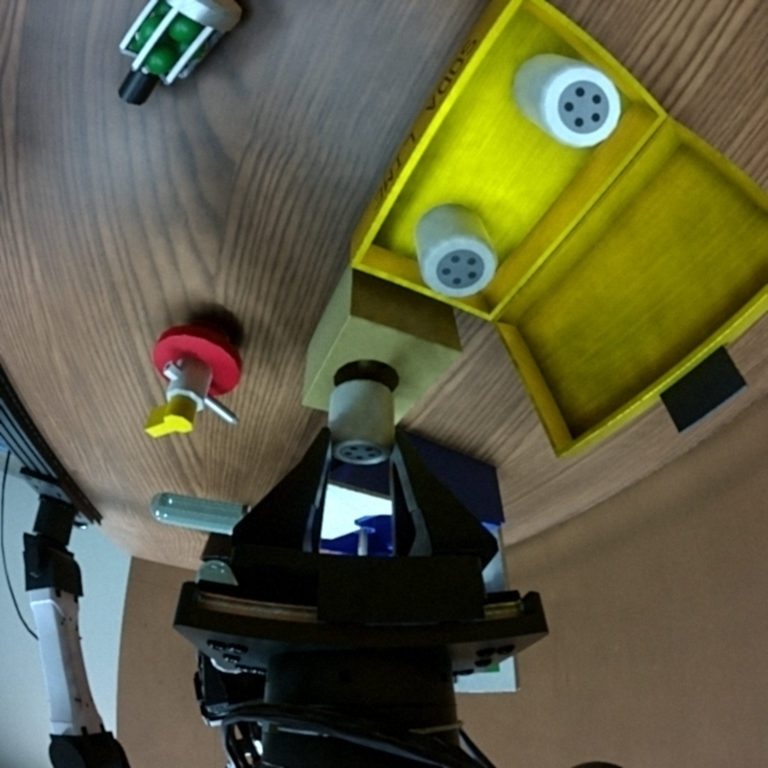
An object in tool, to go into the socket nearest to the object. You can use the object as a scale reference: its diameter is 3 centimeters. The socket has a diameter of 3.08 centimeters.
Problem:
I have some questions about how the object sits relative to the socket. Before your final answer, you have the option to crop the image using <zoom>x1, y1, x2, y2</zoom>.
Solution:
<zoom>300, 320, 440, 460</zoom>
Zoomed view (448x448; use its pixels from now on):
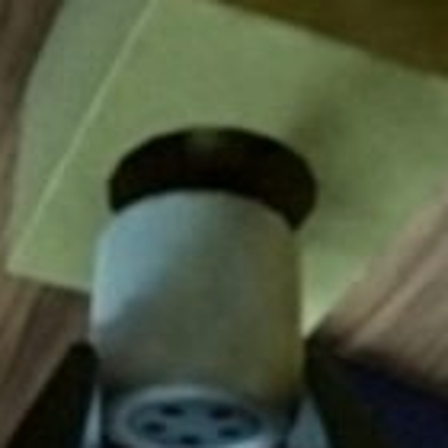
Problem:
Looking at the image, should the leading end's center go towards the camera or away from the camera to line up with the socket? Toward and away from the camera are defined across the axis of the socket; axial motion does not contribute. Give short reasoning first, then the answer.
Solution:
Leading end at (201,240), socket at (212,195)
Gap along the axis ≈ 3.1 mm
Pushed straight in, it lands at (201,224)
Its miss has a component of 28.7 px away from the camera
Scale that way ≈ 4.08 px/mm
Offset = 28.7 / 4.08 = 7.0 mm
So: towards
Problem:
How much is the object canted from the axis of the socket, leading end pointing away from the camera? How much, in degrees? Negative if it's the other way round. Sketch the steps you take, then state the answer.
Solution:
If it were straight, the object would be seen about 54° from end-on
It's seen about 59° from end-on
Its back end leans 59 - 54 = 5° away from the camera, so its leading end points towards the camera
So: -5
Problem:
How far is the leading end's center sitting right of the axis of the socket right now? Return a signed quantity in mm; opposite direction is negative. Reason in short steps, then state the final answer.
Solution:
Leading end at (201,240), socket at (212,195)
Gap along the axis ≈ 3.1 mm
Pushed straight in, it lands at (201,224)
Its miss has a component of 11.2 px left
Scale that way ≈ 6.71 px/mm
Offset = 11.2 / 6.71 = 1.7 mm
So: -1.7
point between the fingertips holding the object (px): (193,391)
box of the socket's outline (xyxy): [106, 125, 317, 256]
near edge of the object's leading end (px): (200,185)
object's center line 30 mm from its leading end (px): (193,425)
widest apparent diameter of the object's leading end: 193 px
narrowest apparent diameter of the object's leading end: 101 px
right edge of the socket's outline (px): (319,195)
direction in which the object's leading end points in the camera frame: [0.01, -0.84, 0.55]
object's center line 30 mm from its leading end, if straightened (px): (201,418)
